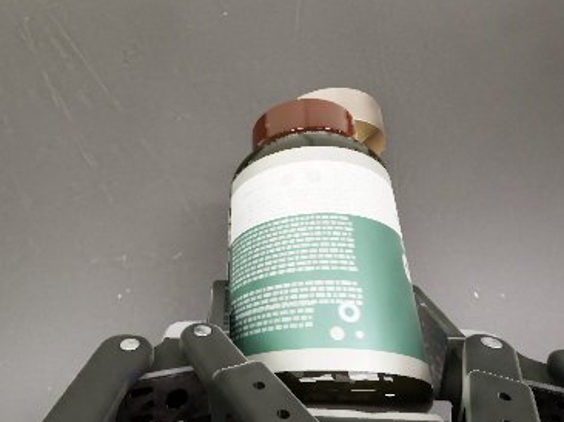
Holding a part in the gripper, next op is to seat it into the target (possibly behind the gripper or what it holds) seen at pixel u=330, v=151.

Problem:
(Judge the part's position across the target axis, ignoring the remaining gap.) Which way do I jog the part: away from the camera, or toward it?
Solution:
away
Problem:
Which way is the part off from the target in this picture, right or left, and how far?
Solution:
Left, 11.6 mm
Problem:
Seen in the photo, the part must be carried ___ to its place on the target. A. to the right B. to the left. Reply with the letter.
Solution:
A
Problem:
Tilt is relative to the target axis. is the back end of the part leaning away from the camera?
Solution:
no
